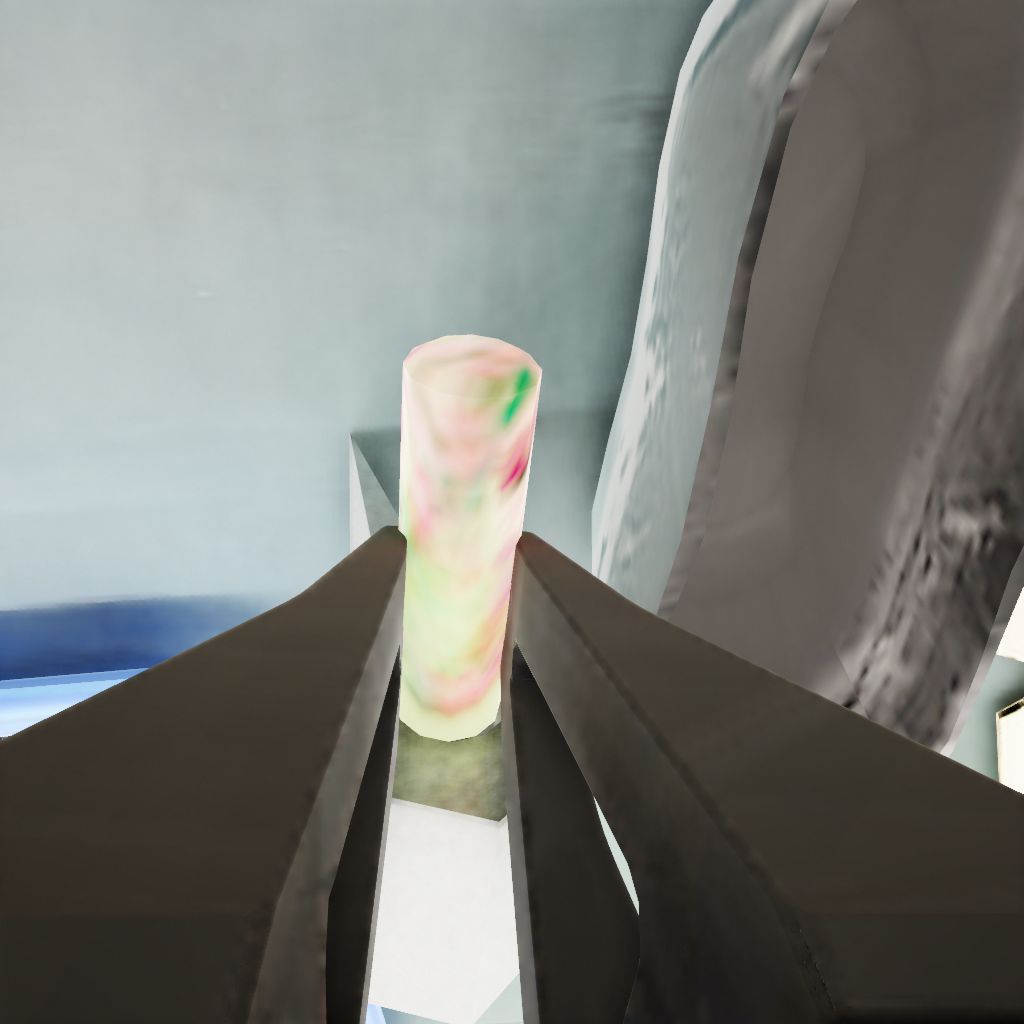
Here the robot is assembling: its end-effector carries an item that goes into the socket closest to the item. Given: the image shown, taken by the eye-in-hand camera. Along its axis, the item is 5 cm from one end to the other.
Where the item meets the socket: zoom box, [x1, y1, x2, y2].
[270, 420, 790, 940]
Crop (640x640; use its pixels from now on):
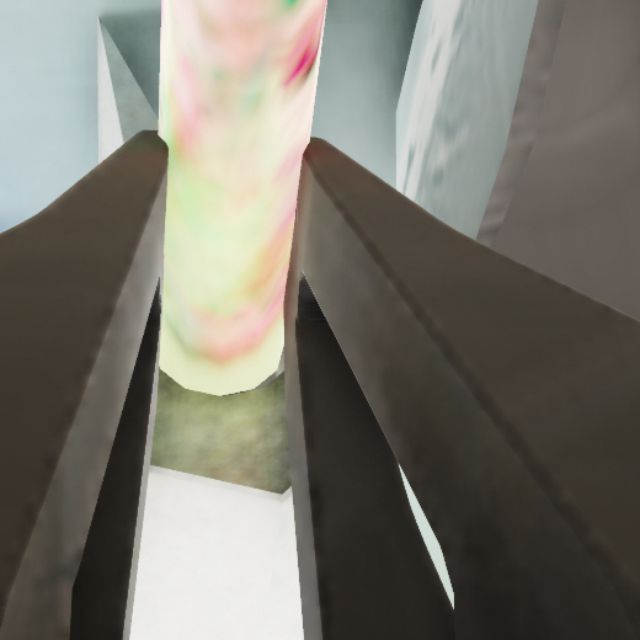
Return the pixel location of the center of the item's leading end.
(218, 350)
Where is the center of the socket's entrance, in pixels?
(221, 337)
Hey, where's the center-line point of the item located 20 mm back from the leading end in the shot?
(229, 207)
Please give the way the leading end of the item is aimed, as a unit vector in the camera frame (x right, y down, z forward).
[-0.10, 0.82, 0.57]
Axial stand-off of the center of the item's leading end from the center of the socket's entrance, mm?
1.1 mm
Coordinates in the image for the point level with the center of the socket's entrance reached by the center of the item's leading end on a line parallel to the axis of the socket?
(217, 357)
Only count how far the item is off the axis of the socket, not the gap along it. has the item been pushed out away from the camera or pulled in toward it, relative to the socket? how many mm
pulled in toward the camera, 3.0 mm
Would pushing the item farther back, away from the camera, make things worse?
No
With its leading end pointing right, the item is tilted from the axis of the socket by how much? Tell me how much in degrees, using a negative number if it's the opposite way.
0
